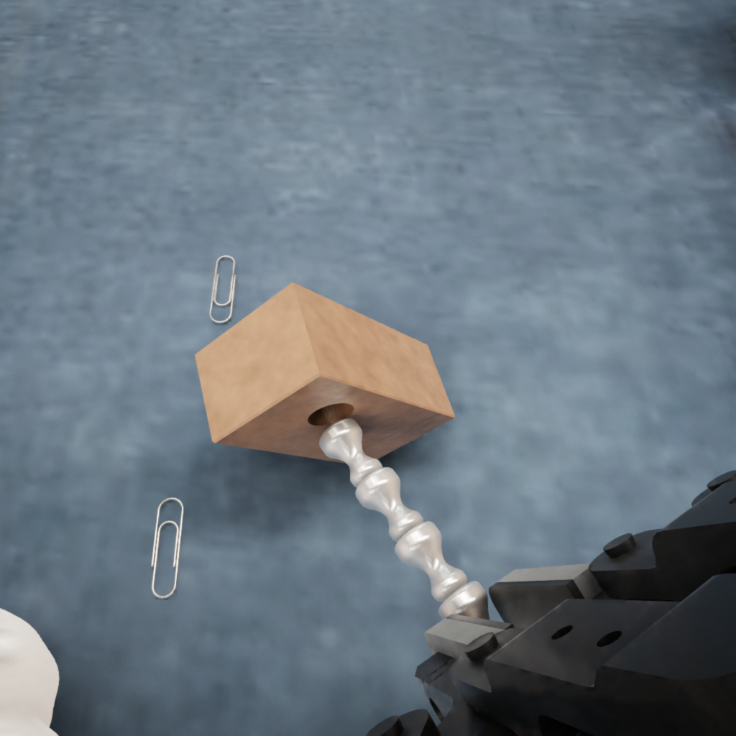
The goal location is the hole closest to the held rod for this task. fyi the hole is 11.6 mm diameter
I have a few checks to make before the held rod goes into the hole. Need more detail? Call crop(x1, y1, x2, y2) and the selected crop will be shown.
crop(250, 360, 460, 570)
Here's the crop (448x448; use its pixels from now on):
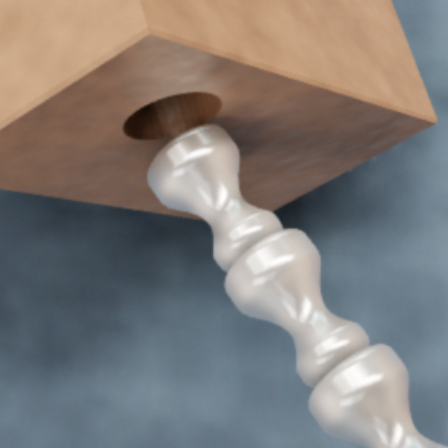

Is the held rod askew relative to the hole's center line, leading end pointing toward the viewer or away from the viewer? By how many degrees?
Away, 5.2°

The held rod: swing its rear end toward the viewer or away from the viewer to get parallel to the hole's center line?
Away

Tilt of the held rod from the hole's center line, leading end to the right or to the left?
Left

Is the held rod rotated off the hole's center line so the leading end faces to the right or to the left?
Left

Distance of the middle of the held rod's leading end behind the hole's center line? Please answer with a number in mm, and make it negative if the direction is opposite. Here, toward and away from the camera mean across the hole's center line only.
+5.9

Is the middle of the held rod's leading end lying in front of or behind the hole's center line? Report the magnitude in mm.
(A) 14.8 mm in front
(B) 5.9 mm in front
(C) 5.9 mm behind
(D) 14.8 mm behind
C
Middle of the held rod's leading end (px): (183, 152)
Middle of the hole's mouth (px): (172, 116)
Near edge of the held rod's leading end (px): (176, 132)
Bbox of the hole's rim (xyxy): [122, 92, 221, 140]
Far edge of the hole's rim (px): (178, 135)
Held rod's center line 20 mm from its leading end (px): (280, 285)
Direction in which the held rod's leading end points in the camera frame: [-0.56, -0.69, 0.47]
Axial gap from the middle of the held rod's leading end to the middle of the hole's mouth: 2.3 mm
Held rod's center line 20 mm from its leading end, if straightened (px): (231, 314)
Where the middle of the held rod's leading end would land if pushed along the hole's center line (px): (178, 135)
